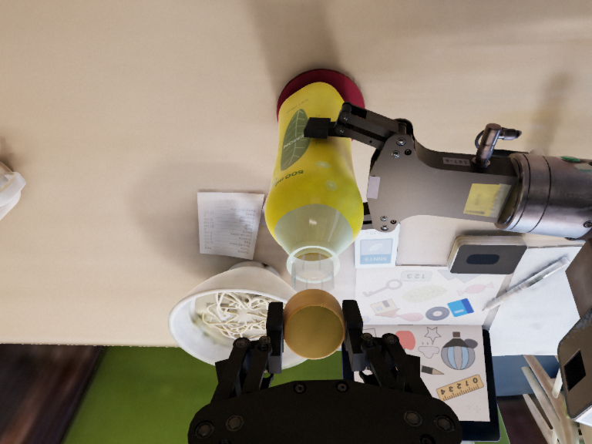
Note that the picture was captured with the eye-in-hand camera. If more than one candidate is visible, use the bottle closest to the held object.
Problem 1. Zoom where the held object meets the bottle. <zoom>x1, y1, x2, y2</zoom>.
<zoom>250, 230, 400, 380</zoom>
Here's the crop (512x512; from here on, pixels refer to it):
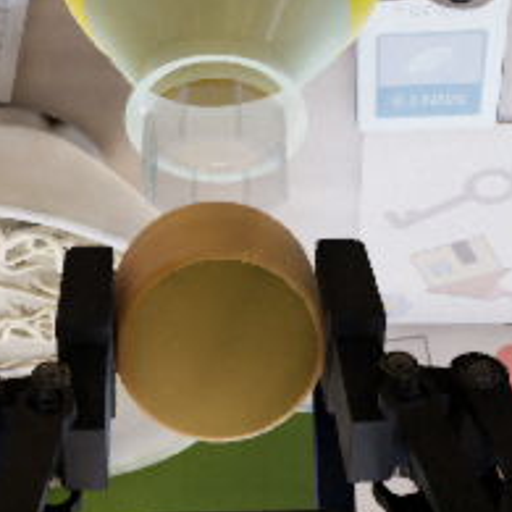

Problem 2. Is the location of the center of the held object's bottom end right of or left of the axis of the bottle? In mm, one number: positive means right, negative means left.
0.1

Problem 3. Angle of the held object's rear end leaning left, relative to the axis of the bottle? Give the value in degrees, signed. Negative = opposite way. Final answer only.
-3.4

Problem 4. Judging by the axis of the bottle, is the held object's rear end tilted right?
yes

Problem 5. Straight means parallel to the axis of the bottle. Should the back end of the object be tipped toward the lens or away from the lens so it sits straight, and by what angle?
Away from the lens, 29.3°
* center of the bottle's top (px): [215, 184]
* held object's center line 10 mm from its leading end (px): [218, 327]
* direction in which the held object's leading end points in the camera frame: [-0.01, -0.21, 0.98]
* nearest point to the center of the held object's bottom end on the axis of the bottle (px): [213, 294]
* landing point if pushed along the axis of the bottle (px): [215, 185]
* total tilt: 29.5°
